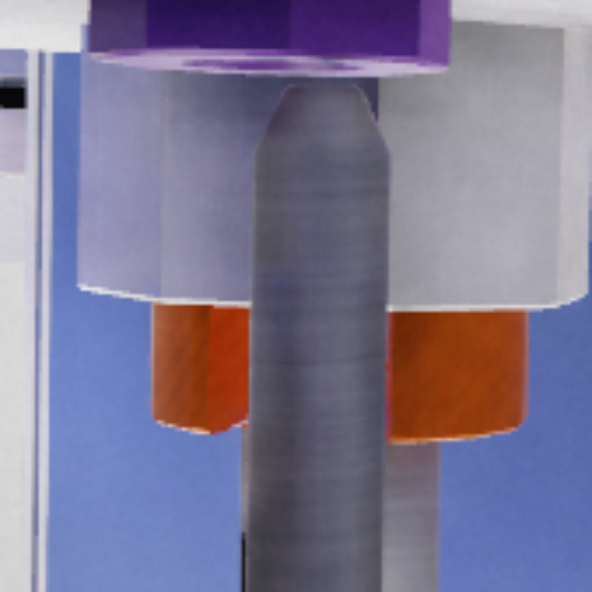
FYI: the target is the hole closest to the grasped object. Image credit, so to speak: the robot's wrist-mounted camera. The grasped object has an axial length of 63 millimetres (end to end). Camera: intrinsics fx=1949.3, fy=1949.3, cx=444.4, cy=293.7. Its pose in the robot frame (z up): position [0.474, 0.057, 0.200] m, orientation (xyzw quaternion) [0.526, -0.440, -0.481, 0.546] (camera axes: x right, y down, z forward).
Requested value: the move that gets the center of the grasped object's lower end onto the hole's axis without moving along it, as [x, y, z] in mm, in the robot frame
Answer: [-6.9, 2.2, 0.0]
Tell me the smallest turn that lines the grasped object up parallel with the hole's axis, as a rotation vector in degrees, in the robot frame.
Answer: [0, -1, 0]
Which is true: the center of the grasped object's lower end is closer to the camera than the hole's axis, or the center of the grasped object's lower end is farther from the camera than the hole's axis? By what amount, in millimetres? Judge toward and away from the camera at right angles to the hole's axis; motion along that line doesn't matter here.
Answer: Hard to tell from this view: somewhere between 9.0 mm closer and 5.0 mm farther. A closer look or another angle would help.
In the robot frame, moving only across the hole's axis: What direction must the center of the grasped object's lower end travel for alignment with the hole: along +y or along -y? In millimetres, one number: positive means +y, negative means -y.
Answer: 2.2
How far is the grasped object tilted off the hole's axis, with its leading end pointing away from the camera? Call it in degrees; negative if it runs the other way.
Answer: 1
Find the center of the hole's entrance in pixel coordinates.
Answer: [271, 65]
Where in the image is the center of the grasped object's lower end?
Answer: [323, 84]
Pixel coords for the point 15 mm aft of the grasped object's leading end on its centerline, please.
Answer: [317, 380]
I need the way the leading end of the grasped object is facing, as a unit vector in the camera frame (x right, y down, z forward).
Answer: [0.02, -1.00, -0.04]
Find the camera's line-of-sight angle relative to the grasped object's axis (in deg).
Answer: 86
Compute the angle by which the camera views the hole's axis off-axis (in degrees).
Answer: 87
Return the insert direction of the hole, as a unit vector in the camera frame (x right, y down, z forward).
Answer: [0.03, -1.00, -0.06]
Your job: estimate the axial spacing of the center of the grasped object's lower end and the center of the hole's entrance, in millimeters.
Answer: 1.2
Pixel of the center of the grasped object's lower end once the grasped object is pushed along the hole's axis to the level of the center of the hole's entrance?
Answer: [324, 60]
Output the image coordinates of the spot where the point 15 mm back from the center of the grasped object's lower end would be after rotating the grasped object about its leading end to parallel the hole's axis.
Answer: [317, 379]
